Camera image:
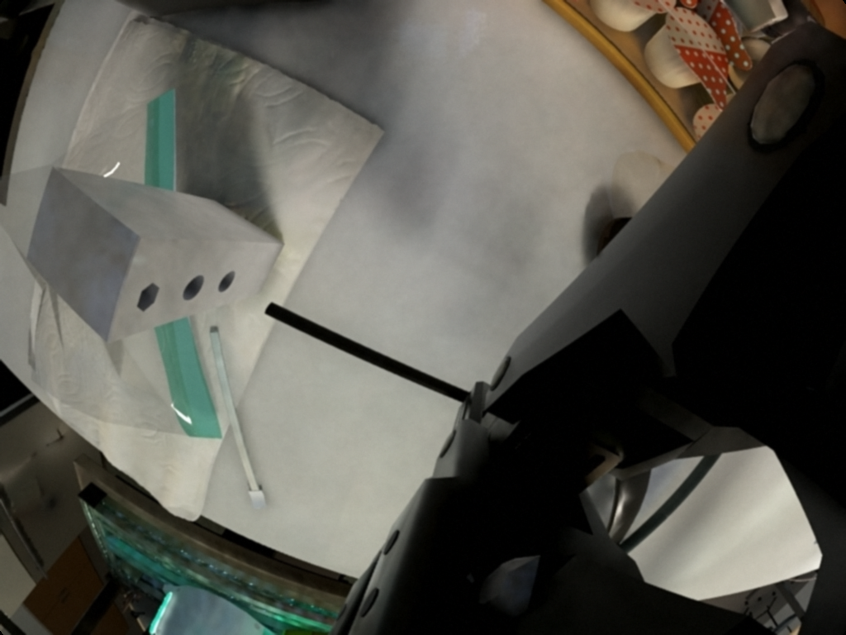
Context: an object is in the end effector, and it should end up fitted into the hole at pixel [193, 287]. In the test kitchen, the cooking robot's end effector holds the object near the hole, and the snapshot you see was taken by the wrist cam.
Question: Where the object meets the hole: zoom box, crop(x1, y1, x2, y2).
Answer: crop(140, 150, 410, 420)
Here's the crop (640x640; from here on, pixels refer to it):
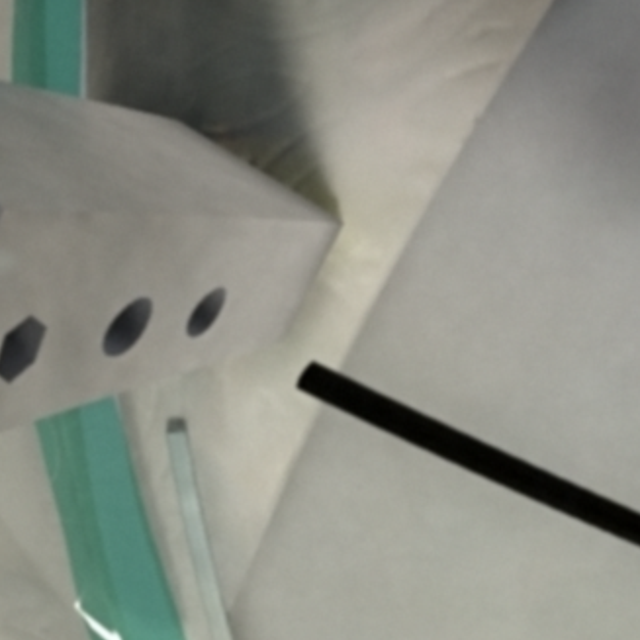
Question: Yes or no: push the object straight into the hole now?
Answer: No. Tilt the object's tail end 6° down in the image, pivoting on its leading end. Move the object 6.9 mm down in the image and 2.2 mm toward the camera. Then push it straight in.
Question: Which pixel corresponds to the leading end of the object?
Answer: (305, 374)
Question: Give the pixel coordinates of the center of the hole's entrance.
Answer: (127, 327)
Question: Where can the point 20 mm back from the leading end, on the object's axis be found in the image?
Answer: (458, 448)
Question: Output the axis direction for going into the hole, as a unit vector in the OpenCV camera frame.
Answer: [-0.85, -0.51, -0.12]
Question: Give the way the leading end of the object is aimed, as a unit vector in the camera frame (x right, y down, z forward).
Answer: [-0.89, -0.42, -0.15]
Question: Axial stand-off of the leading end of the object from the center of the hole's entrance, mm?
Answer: 21.9 mm
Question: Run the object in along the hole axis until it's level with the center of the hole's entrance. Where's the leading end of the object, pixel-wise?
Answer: (164, 282)
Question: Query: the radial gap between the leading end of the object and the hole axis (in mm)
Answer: 7.2
